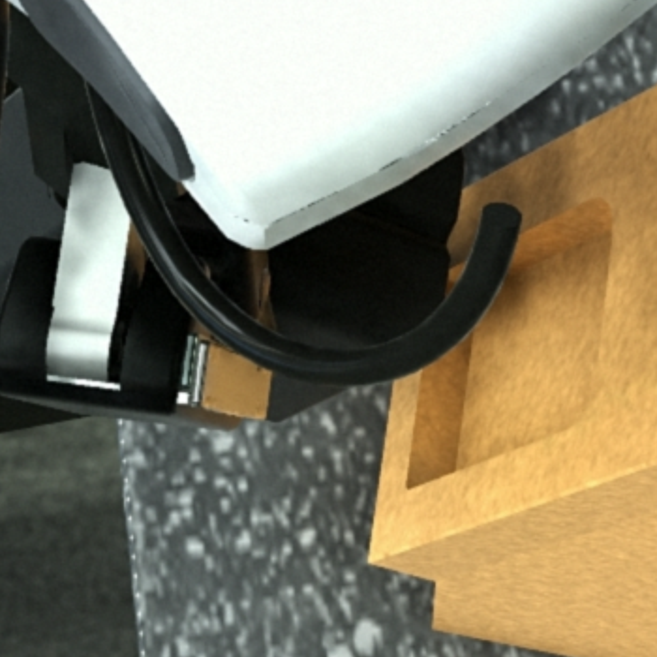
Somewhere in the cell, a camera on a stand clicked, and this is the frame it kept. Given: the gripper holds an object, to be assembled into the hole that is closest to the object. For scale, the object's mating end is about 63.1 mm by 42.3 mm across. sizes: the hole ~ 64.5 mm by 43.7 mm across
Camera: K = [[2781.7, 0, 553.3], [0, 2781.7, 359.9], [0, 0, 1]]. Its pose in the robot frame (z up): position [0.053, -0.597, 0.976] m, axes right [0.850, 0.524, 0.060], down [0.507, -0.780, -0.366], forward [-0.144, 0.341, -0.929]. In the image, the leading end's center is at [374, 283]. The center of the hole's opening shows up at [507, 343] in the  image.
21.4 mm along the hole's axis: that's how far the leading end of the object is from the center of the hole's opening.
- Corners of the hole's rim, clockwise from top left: [434, 276], [618, 185], [591, 420], [404, 491]
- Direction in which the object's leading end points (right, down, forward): [0.84, 0.29, 0.45]
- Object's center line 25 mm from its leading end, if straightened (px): [253, 243]
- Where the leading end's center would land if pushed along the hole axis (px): [474, 316]
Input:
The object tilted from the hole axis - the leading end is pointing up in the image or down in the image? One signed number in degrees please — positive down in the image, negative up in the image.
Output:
1
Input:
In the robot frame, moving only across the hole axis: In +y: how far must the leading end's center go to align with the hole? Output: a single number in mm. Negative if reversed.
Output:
-5.6
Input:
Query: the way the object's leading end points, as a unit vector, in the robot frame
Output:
[0.80, 0.37, -0.47]
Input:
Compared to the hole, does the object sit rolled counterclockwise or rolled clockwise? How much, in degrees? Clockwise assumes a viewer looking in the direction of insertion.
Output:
0 degrees
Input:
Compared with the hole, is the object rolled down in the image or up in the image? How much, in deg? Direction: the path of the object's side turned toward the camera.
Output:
0 degrees
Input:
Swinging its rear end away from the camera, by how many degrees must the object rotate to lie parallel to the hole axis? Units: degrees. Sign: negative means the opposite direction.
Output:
-1
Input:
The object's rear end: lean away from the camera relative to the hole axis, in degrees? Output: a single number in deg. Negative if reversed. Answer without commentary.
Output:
1
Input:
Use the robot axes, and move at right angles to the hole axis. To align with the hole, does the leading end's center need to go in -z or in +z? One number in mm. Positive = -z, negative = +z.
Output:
-11.9
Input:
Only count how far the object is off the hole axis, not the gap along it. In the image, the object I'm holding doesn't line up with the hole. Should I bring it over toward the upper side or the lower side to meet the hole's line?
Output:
lower
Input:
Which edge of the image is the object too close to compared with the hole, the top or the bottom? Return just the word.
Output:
top
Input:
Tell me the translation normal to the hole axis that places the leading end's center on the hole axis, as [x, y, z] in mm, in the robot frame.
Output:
[10.2, -5.6, 11.9]
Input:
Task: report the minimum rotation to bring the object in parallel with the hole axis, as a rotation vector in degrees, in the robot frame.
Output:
[0, 1, 1]
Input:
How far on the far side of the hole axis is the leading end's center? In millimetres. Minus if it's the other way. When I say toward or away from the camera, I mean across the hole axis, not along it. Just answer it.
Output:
16.4
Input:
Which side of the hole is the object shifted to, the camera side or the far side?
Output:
The far side, 16.4 mm.
